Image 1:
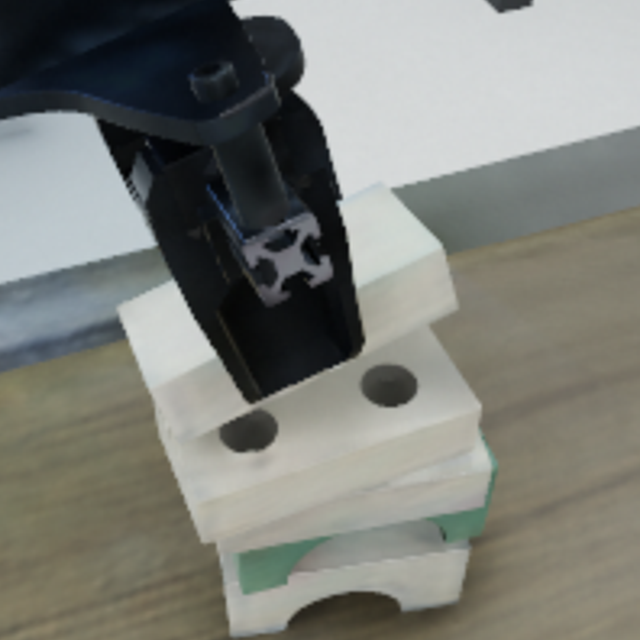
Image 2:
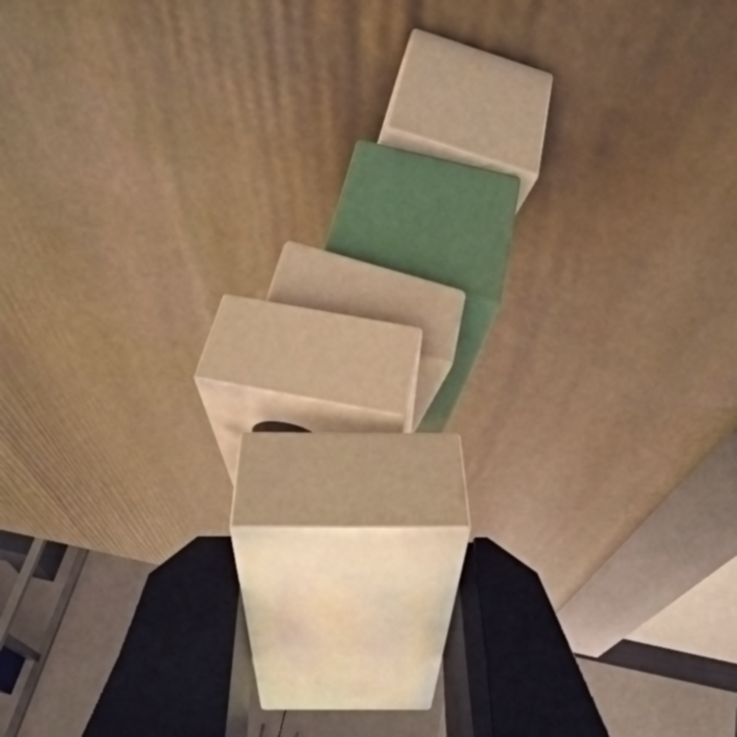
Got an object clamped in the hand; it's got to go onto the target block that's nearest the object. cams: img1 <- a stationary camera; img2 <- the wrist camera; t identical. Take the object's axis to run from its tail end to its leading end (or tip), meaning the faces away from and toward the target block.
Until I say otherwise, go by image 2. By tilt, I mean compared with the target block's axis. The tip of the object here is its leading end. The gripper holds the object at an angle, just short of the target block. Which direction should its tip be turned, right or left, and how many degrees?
Right, 11 degrees

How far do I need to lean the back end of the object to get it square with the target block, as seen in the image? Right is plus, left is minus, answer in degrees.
-11°

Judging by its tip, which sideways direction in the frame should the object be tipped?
Right

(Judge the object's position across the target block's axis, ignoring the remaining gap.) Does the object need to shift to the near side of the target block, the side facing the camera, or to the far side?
far

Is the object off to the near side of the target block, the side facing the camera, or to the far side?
near

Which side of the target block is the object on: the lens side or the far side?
the lens side

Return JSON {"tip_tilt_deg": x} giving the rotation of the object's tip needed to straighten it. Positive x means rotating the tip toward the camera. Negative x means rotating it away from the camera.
{"tip_tilt_deg": 14}

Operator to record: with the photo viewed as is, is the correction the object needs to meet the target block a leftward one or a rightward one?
Leftward

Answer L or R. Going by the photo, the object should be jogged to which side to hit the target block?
L

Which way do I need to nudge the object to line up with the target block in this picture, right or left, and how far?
Left, 8.5 mm
